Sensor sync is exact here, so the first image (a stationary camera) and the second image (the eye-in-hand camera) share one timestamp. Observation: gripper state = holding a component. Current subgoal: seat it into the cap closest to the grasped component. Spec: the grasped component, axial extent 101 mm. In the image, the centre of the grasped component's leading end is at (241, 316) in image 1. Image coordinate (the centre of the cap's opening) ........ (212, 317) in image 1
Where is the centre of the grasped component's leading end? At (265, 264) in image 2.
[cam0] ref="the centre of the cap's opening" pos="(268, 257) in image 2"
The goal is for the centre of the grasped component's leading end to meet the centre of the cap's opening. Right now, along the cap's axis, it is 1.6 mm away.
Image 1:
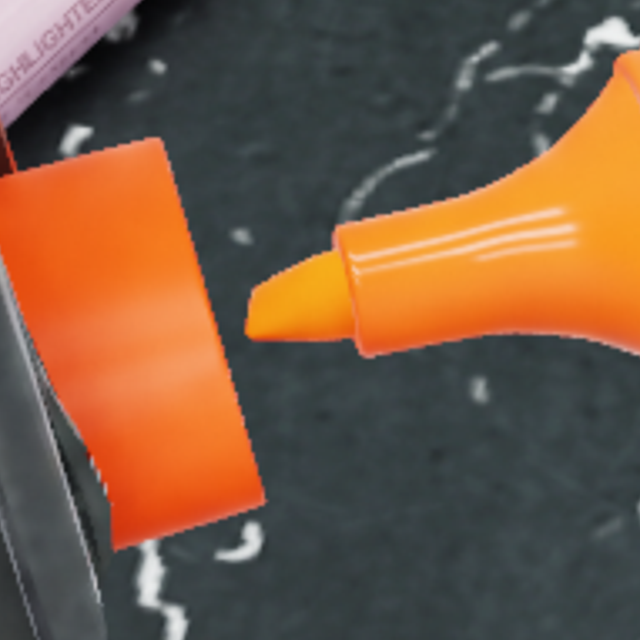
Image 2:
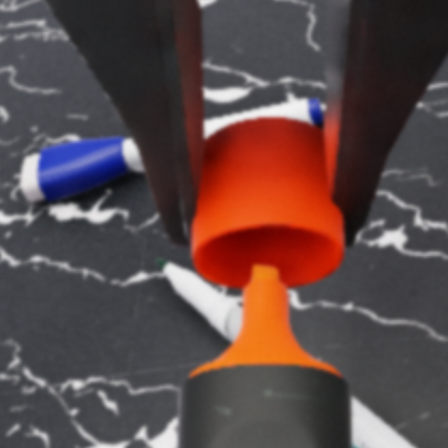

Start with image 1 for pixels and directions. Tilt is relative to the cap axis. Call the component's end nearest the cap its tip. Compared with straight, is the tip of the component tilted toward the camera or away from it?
The tip is tilted 2° toward the camera.
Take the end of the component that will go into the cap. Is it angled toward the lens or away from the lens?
Toward the lens
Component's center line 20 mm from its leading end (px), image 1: (576, 244)
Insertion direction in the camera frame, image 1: [-0.96, 0.27, -0.08]
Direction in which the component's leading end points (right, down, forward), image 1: [-0.97, 0.21, -0.12]
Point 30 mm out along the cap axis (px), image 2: (269, 391)
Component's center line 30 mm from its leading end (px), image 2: (264, 407)
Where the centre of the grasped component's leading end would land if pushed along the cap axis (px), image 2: (265, 258)
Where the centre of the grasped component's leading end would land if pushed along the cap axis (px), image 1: (213, 323)
